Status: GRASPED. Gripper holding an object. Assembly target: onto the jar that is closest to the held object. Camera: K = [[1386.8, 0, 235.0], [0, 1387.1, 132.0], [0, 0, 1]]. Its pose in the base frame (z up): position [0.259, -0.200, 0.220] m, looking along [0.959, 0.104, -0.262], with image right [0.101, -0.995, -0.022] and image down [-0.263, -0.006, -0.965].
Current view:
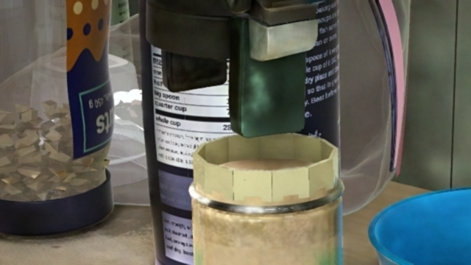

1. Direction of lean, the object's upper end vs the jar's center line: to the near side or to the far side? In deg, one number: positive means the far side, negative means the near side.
-4
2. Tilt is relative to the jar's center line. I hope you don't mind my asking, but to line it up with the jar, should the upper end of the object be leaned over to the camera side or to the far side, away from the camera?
Far side
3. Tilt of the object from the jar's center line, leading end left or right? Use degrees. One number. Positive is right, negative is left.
-2
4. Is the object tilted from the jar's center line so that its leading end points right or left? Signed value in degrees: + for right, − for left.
-2
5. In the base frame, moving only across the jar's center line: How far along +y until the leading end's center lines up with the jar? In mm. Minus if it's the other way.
-13
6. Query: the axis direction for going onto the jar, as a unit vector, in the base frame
[0.00, 0.00, -1.00]
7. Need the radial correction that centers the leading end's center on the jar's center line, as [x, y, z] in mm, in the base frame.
[-15.6, -12.8, 0.0]
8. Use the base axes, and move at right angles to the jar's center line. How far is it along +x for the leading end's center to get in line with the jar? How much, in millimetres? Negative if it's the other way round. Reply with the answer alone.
-16
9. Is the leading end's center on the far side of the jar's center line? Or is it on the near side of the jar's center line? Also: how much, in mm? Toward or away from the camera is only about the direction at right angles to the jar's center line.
far side, 17 mm
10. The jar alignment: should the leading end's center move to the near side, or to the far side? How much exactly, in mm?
near side, 17 mm
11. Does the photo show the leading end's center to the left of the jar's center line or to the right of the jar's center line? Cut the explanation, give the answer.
left
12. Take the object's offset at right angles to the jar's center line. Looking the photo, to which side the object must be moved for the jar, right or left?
Right
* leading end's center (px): [226, 39]
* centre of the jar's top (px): [265, 151]
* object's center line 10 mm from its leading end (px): [227, 8]
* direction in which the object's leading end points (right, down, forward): [-0.02, 0.95, 0.32]
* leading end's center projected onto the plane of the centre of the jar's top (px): [229, 137]
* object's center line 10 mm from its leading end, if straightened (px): [225, 7]
